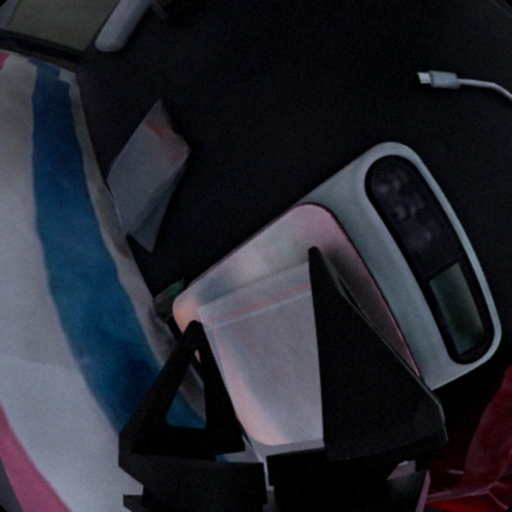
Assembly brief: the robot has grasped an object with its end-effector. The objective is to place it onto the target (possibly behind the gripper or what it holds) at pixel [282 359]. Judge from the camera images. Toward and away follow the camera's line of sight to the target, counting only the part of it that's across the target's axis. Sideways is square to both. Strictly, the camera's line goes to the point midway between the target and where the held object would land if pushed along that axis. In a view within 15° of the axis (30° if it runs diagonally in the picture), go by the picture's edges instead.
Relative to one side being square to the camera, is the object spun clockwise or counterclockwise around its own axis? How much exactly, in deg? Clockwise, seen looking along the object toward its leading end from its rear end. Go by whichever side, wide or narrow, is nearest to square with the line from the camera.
21° clockwise
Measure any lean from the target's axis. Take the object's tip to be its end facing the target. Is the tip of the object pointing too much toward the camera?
No
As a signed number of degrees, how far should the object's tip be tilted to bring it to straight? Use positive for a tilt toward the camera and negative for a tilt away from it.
+9°
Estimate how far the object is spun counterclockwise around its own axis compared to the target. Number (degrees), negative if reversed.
-1
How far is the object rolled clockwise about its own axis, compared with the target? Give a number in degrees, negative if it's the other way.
1
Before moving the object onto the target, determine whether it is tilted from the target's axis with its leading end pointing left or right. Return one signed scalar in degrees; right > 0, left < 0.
11
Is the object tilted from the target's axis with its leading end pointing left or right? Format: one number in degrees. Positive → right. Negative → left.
11
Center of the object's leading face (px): [291, 388]
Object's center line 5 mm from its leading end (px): [286, 391]
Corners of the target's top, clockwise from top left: [165, 303], [316, 189], [432, 405], [258, 447]
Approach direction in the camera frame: [0.45, -0.13, 0.88]
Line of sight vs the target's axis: 37°
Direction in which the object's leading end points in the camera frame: [0.54, 0.10, 0.83]
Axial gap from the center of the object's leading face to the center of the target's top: 18.5 mm
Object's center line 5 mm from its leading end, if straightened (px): [287, 394]
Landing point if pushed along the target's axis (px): [303, 368]
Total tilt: 14°
